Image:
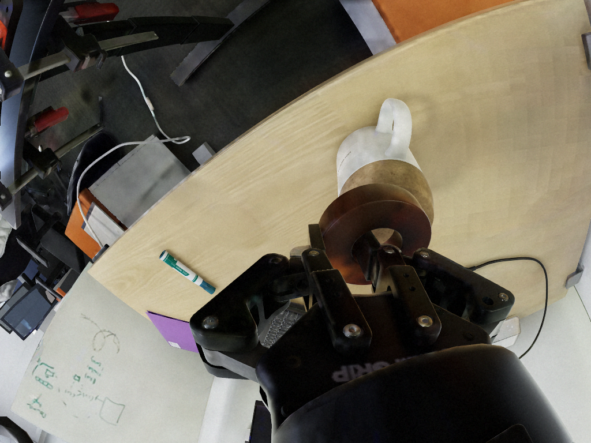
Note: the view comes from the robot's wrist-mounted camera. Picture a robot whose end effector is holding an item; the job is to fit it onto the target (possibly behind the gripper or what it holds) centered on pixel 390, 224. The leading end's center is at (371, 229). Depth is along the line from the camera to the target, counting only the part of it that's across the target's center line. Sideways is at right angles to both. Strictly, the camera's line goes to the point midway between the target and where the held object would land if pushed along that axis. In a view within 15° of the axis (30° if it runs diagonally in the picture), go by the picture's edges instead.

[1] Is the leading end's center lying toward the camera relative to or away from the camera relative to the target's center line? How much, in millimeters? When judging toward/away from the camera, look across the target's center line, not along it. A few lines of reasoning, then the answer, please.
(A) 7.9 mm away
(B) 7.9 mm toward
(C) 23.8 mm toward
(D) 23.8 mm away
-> Leading end at (371, 229), target at (390, 224)
Gap along the axis ≈ 28.1 mm
Pushed straight on, it lands at (367, 205)
Its miss has a component of 23.1 px toward the camera
Scale that way ≈ 0.97 px/mm
Offset = 23.1 / 0.97 = 23.8 mm
Answer: C
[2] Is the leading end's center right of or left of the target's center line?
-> Left
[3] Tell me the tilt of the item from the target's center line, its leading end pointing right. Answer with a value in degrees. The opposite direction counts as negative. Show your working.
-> Leading end at (371, 229)
10 mm back along its center line: (374, 239)
If it were straight, that would be at (372, 239)
The difference has a component of 2.0 px right
At about 1.5 px/mm, that's 2.0 / 1.5 = 1.3 mm
Its rear end leans asin(1.3 / 10) = 7° that way, so its leading end points left
Answer: -7
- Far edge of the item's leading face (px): (378, 263)
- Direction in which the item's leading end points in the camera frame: [-0.01, -0.63, 0.78]
